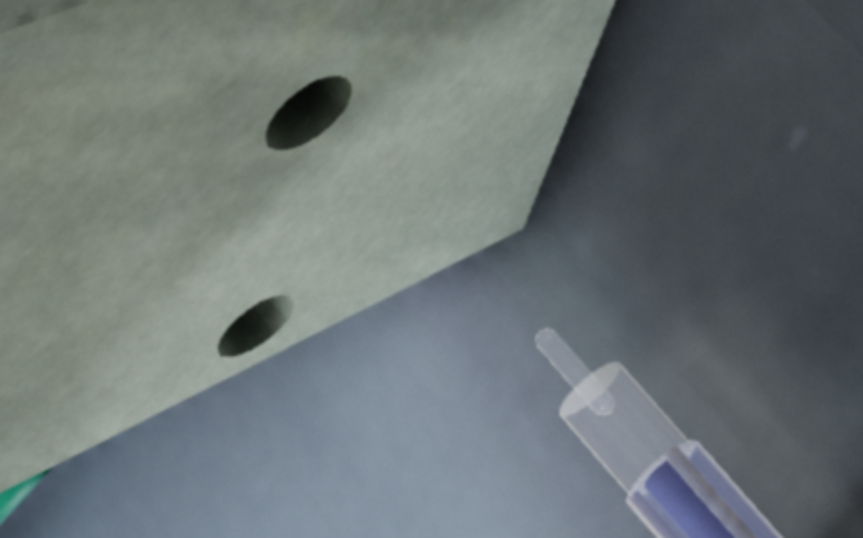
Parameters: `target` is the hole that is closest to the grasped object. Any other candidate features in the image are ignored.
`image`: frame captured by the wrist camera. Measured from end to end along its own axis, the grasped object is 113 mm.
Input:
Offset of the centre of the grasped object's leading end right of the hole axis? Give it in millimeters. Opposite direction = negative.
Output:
3
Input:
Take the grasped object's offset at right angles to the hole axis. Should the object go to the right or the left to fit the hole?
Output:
It should go to the left.
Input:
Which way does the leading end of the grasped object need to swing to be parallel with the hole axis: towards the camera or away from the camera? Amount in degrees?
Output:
Towards, 0.6°
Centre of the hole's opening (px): [309, 113]
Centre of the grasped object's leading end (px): [540, 331]
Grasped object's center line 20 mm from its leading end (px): [672, 483]
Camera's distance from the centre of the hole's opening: 21.1 cm
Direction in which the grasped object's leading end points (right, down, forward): [-0.65, -0.71, 0.25]
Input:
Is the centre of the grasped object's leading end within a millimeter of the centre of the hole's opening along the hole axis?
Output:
No
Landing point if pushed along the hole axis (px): [334, 91]
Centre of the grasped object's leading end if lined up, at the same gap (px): [513, 354]
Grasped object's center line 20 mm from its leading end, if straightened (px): [671, 484]
